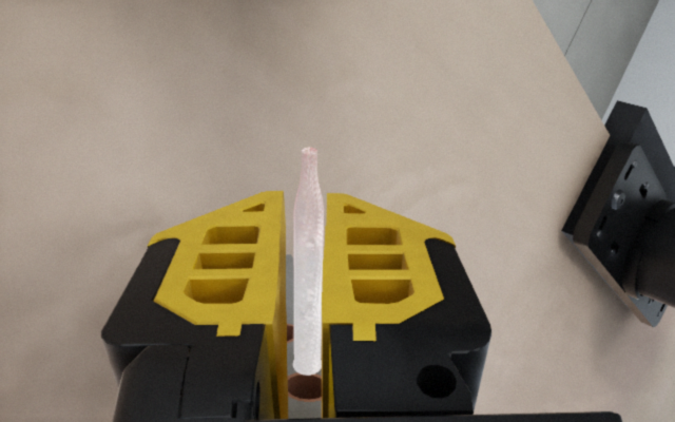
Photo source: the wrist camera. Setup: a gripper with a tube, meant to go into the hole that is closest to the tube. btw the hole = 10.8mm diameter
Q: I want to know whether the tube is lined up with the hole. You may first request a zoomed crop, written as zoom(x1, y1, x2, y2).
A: zoom(220, 232, 410, 422)
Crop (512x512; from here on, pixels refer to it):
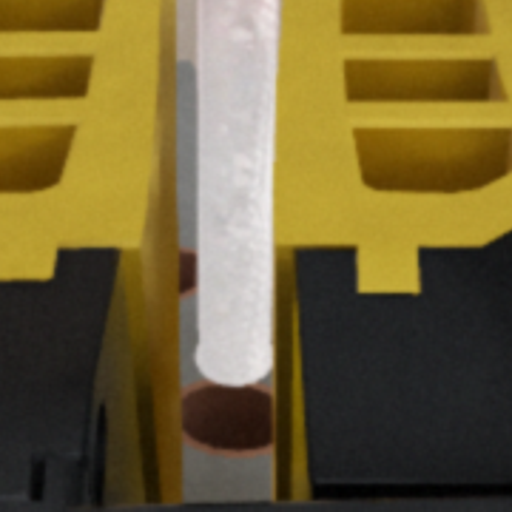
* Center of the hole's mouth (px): [232, 416]
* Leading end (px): [234, 358]
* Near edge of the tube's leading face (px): [232, 386]
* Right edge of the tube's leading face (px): [273, 360]
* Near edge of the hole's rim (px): [229, 450]
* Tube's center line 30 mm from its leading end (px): [237, 104]
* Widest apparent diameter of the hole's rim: 115 px
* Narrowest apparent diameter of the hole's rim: 65 px
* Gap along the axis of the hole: 5.1 mm
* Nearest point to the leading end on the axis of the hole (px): [237, 370]
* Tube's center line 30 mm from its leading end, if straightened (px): [262, 72]
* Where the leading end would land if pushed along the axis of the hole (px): [230, 404]
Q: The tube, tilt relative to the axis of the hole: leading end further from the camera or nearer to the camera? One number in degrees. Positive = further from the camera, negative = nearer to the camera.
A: +11
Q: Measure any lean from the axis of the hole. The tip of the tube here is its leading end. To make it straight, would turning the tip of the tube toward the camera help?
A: Yes
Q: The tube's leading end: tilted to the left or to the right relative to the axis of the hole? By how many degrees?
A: Right, 4°
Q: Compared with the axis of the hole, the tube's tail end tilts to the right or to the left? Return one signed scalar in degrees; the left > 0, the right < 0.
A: +4
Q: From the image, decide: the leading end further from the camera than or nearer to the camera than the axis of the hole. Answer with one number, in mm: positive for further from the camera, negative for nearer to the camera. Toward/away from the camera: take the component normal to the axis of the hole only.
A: +2.1
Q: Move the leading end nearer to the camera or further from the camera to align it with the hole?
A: Nearer
